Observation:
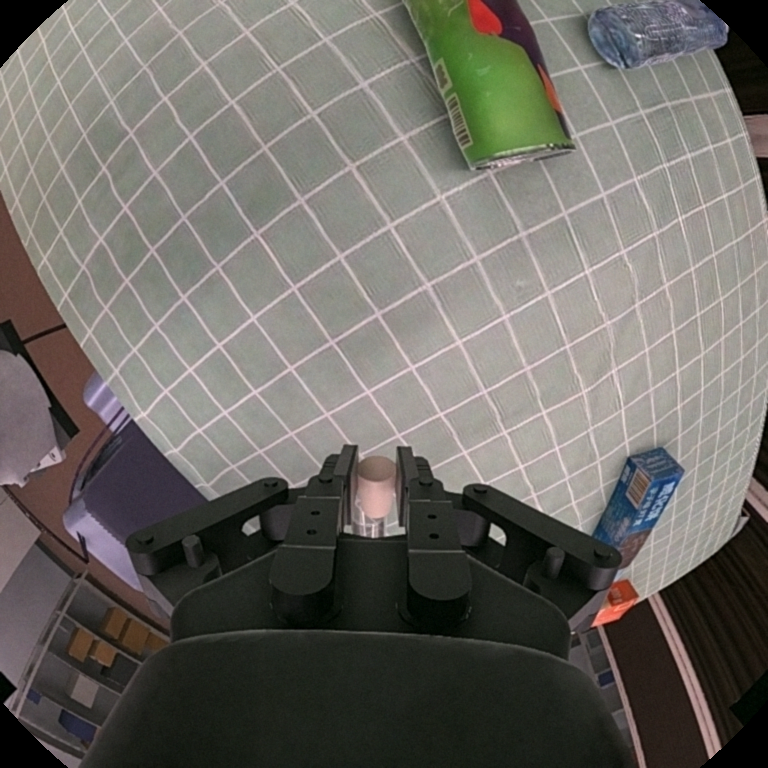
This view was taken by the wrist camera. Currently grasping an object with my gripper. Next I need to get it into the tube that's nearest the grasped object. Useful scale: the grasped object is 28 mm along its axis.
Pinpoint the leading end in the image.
[376, 507]

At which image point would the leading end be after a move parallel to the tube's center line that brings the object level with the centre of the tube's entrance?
[376, 508]

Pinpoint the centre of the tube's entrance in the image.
[367, 510]

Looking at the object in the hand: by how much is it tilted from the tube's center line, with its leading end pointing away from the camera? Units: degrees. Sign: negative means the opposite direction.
0

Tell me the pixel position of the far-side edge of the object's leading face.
[375, 496]

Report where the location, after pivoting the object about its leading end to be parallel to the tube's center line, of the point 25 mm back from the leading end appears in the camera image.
[376, 472]

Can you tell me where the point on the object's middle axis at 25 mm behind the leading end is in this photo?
[376, 472]

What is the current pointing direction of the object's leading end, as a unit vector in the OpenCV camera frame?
[-0.03, 0.88, 0.47]

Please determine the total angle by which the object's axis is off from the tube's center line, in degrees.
1°
